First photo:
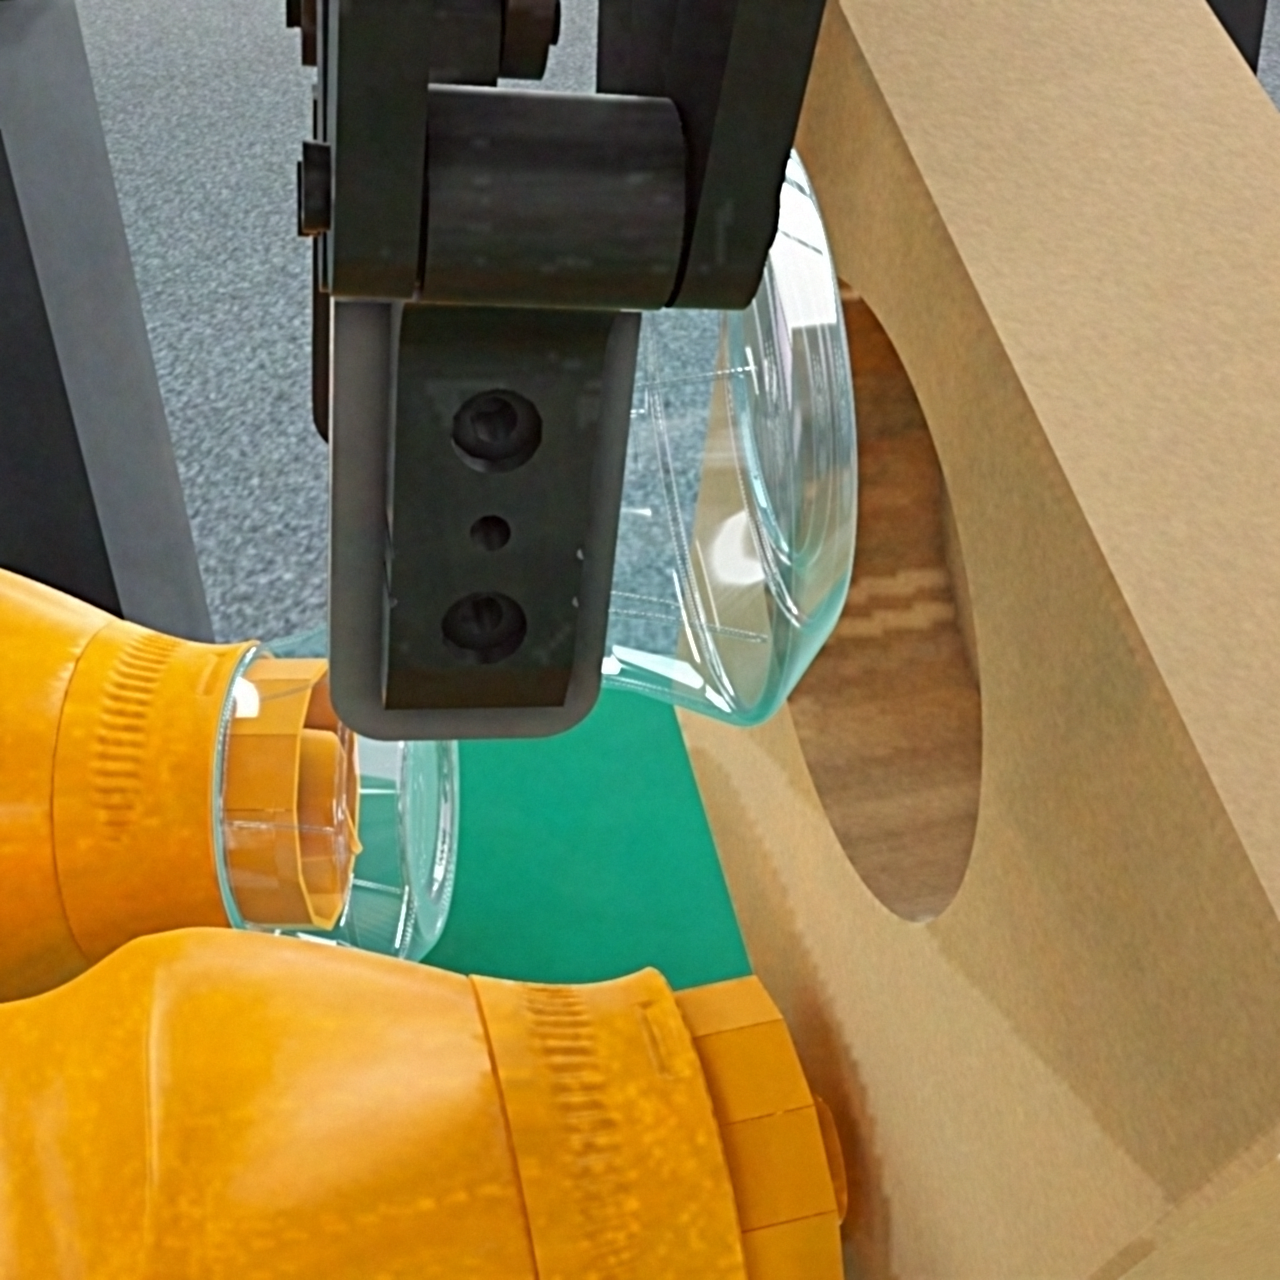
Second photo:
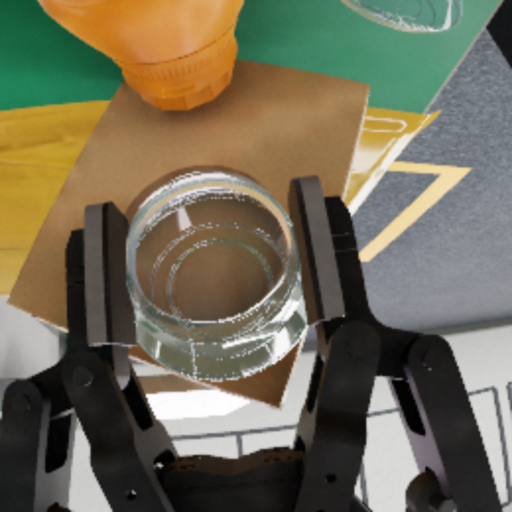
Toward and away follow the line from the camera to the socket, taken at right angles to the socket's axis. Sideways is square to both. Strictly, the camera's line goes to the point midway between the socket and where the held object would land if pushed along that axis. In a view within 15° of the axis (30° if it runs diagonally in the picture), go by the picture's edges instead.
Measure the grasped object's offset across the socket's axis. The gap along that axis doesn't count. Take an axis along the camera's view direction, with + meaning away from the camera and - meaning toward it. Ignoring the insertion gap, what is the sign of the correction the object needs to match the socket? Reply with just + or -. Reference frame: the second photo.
+
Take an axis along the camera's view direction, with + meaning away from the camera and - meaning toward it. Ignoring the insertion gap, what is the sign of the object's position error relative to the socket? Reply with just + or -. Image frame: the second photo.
-
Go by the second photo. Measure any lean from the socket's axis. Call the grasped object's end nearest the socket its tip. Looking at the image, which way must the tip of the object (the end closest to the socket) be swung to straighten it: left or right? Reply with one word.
right
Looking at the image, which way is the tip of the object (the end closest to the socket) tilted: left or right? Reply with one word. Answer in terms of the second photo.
left
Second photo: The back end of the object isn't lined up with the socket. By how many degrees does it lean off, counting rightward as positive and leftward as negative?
+4°
